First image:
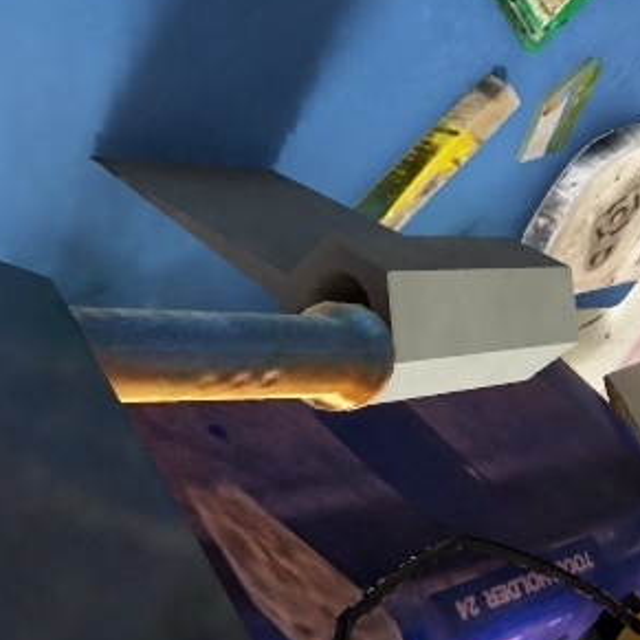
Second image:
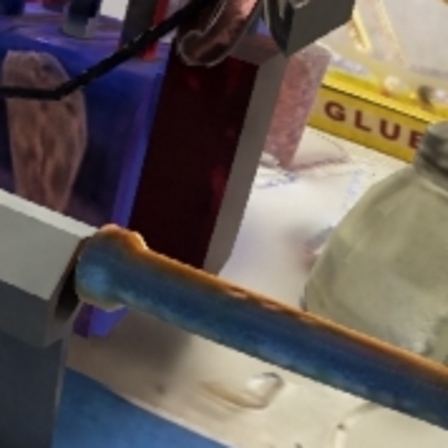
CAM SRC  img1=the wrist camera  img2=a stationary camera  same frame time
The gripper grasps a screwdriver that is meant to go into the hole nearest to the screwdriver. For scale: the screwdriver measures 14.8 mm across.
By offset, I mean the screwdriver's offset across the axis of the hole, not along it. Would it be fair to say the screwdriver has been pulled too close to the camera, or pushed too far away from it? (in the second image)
pulled

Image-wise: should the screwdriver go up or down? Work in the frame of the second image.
Down

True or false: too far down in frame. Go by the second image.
False

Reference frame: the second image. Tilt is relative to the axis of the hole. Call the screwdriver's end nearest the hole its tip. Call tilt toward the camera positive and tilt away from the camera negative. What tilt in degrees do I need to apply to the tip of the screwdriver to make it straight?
+14°

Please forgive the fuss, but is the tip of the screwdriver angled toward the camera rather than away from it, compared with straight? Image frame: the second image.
No
